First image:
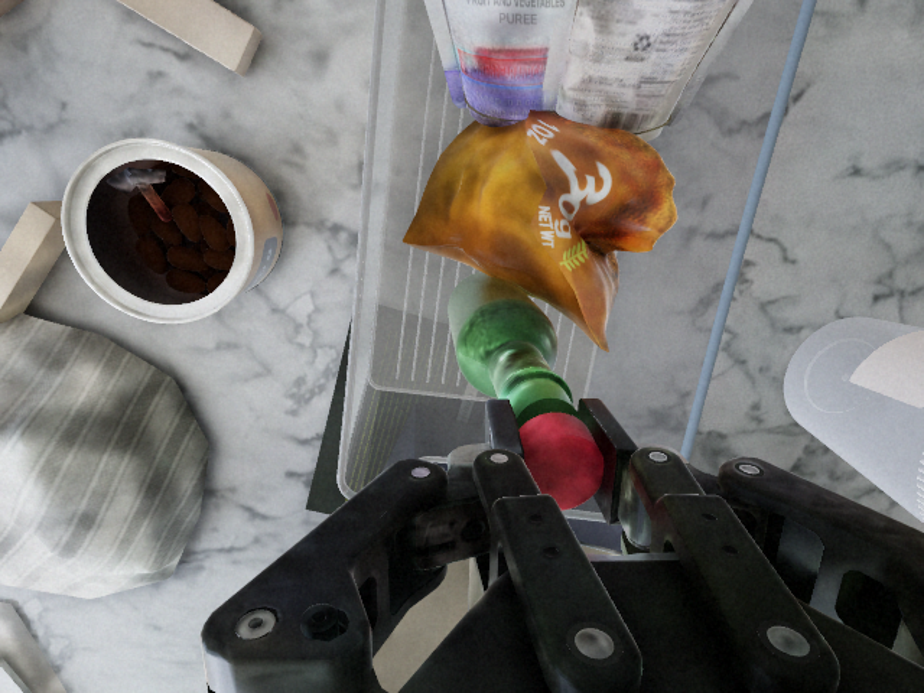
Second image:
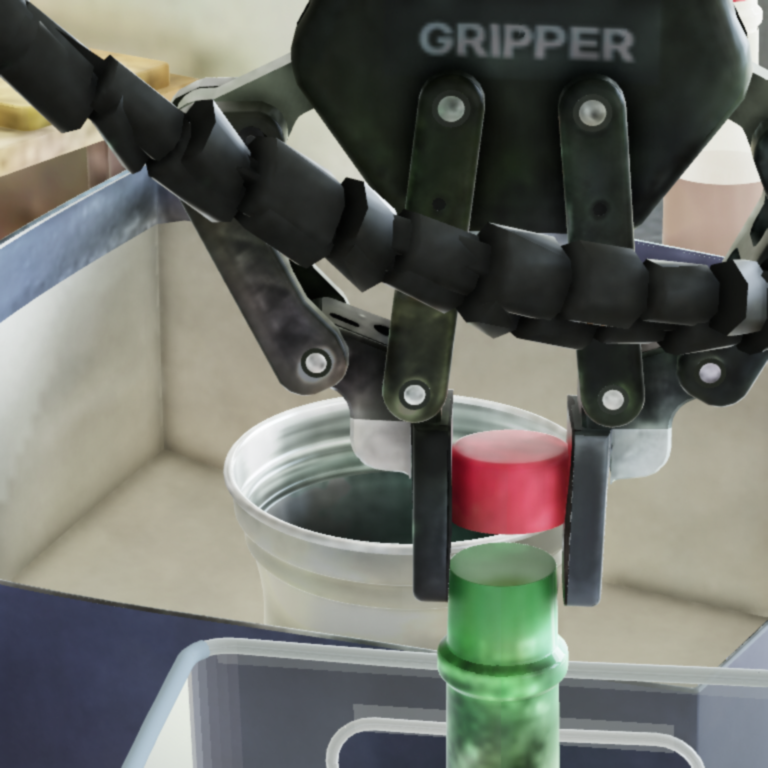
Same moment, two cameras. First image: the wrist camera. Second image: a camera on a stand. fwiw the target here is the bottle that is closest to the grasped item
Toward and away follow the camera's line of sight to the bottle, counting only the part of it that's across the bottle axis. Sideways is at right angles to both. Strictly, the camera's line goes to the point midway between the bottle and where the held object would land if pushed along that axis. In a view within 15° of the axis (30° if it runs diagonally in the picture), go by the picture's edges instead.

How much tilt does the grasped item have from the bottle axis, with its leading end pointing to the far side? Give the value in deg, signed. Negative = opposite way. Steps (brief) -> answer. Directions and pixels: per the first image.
If it were straight, the grasped item would be seen about 30° from end-on
It's seen about 34° from end-on
Its back end leans 34 - 30 = 4° to the far side, so its leading end points to the near side
Answer: -4
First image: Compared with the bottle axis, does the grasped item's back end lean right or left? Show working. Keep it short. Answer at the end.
Leading end at (551, 448)
10 mm back along its center line: (559, 468)
If it were straight, that would be at (559, 465)
The difference has a component of 1.5 px left
At about 3.67 px/mm, that's 1.5 / 3.67 = 0.4 mm
Its back end leans asin(0.4 / 10) = 2° that way, so its leading end points right
Answer: Left
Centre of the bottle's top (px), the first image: (547, 430)
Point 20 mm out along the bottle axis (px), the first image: (564, 461)
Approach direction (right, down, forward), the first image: [-0.07, -0.28, 0.96]
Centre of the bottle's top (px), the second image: (502, 563)
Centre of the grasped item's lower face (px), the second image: (508, 514)
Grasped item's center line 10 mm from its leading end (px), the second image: (508, 465)
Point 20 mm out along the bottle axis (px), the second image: (502, 469)
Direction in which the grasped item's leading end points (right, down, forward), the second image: [0.01, 0.96, 0.29]
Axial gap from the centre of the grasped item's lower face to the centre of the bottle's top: 10.0 mm
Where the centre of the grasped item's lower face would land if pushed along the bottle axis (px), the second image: (508, 561)
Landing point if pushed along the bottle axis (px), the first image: (543, 433)
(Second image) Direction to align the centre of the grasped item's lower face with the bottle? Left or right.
Left
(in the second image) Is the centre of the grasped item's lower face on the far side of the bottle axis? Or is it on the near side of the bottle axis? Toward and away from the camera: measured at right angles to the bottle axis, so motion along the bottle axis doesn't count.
Far side
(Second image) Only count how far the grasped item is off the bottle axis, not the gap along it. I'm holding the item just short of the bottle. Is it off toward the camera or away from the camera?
It's off away from the camera.
